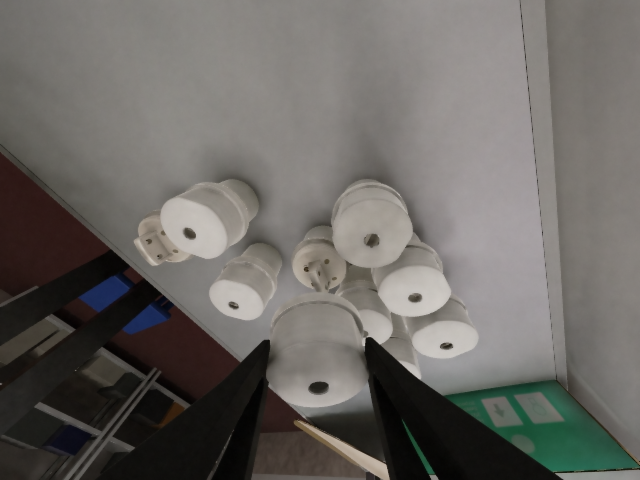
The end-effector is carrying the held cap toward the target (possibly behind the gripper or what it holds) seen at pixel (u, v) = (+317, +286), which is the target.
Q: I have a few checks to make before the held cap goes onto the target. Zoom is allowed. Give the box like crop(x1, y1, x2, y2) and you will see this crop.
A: crop(220, 230, 430, 440)
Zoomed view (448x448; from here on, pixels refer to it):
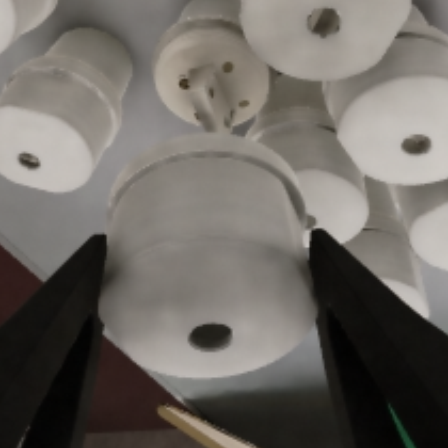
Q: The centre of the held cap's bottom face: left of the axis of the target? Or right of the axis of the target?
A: Right
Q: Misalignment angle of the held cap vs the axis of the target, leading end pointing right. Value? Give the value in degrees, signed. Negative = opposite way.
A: -10
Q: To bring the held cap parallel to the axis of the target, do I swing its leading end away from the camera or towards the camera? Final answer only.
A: Towards
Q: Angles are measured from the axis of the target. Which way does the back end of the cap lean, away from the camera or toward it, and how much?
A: Toward the camera, 7 degrees.
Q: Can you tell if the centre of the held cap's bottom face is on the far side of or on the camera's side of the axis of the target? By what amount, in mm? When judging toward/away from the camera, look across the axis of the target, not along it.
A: Camera's side, 1 mm
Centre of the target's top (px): (208,121)
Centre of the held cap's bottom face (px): (206,209)
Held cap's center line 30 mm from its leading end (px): (211,331)
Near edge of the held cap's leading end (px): (219,131)
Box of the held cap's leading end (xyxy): [108, 131, 301, 273]
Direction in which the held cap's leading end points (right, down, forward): [-0.05, -0.41, 0.91]
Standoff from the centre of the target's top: 33 mm
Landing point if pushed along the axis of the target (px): (221,122)
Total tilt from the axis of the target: 12°
